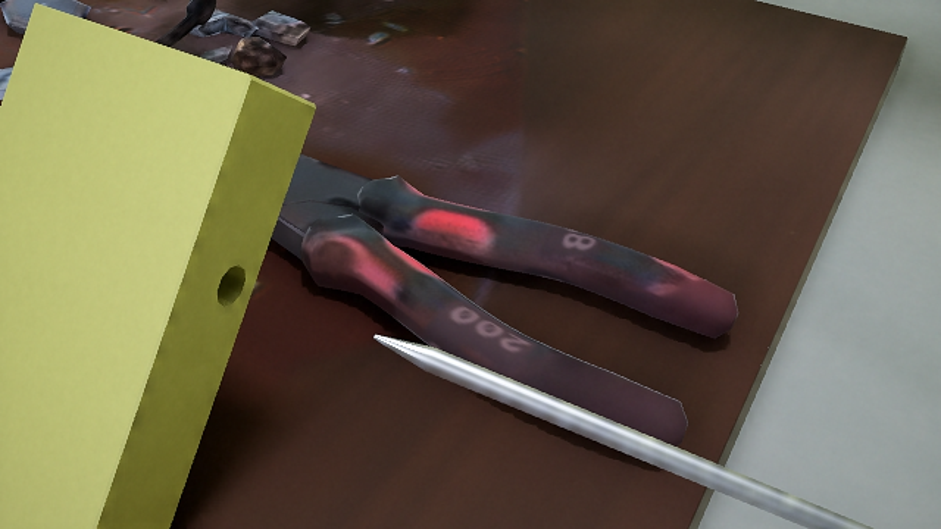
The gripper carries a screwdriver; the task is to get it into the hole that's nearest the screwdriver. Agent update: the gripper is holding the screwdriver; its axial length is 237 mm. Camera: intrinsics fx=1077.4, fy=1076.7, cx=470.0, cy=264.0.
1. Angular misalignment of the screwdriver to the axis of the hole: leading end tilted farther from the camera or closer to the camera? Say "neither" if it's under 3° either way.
closer
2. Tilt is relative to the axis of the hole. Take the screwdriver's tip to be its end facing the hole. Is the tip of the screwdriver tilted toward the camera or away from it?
toward
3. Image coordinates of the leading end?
(374, 336)
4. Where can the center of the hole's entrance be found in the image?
(231, 285)
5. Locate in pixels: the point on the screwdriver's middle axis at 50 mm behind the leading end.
(632, 442)
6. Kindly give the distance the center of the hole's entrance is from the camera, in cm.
20.9 cm
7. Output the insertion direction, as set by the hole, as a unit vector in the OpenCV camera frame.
[-0.88, -0.33, 0.35]
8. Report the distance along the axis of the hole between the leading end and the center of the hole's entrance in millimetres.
31.5 mm
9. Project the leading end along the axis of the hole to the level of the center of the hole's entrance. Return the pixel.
(232, 277)
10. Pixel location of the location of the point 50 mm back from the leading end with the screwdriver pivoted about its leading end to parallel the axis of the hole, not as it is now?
(635, 445)
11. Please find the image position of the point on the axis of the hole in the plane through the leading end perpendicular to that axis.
(372, 345)
